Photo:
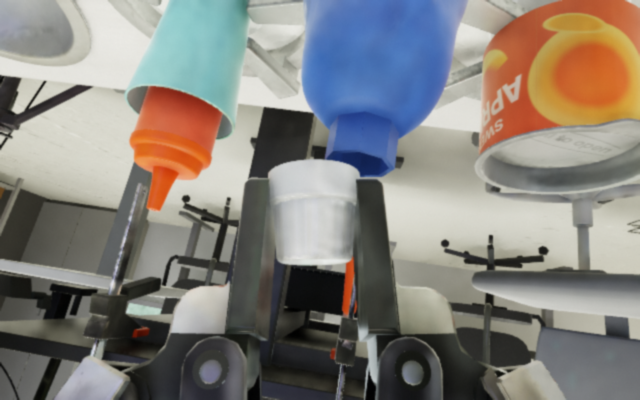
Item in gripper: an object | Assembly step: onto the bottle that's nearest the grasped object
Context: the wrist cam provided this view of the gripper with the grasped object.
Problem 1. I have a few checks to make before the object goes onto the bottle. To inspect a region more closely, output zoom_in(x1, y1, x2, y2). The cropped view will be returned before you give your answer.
zoom_in(190, 50, 480, 340)
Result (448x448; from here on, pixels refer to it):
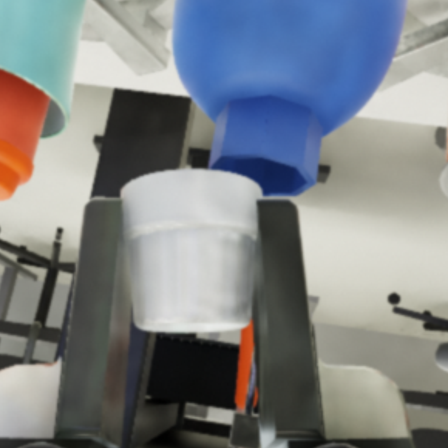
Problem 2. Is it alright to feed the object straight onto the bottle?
No. Swing the object's rear end 10 degrees left, pivoting on its leading end. Shift the object 11.9 mm right and 2.1 mm away from the camera. Then push it straight on.
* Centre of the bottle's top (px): (261, 177)
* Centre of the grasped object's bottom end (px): (191, 192)
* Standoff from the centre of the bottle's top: 5.8 mm
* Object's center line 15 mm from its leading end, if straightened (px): (176, 275)
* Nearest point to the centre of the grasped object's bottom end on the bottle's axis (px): (257, 207)
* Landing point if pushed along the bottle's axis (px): (196, 163)
